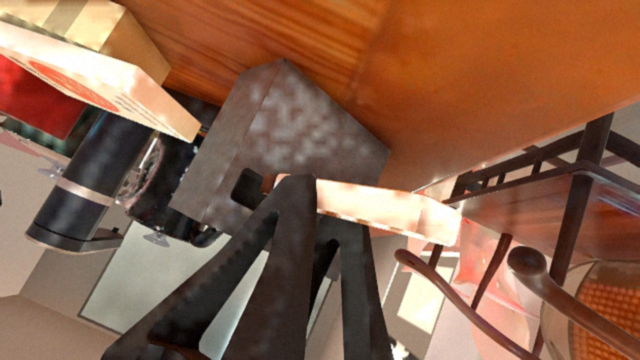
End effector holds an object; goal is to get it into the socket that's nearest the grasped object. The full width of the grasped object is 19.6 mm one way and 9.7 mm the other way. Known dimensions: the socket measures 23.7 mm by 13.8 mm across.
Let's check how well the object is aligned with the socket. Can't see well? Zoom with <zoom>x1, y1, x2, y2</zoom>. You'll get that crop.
<zoom>190, 100, 450, 360</zoom>
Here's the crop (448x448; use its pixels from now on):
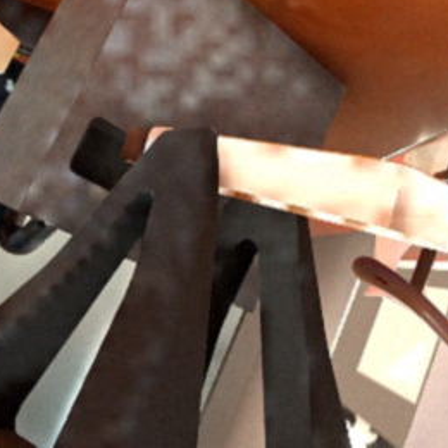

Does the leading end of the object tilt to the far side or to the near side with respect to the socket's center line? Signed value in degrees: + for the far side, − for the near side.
-1.3

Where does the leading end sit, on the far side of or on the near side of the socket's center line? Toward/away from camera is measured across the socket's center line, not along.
Far side

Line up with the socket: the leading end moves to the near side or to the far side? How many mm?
5.4 mm to the near side

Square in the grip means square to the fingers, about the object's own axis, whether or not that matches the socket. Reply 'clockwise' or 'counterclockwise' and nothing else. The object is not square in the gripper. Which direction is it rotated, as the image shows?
counterclockwise

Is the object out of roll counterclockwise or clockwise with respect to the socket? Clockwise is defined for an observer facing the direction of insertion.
Counterclockwise

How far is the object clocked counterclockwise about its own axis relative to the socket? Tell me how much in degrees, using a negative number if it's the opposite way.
10.0

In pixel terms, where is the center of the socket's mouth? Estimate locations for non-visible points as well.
(122, 164)

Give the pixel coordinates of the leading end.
(154, 152)

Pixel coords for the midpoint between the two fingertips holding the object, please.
(234, 154)

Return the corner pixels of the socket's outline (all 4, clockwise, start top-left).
(94, 113), (172, 159), (147, 210), (65, 169)

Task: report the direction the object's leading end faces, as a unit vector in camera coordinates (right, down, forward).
[-0.63, -0.09, 0.77]

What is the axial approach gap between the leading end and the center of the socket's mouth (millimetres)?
3.9

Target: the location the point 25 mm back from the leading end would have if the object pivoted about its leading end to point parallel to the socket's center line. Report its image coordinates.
(220, 166)

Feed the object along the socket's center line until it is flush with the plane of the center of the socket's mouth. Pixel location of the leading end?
(145, 151)
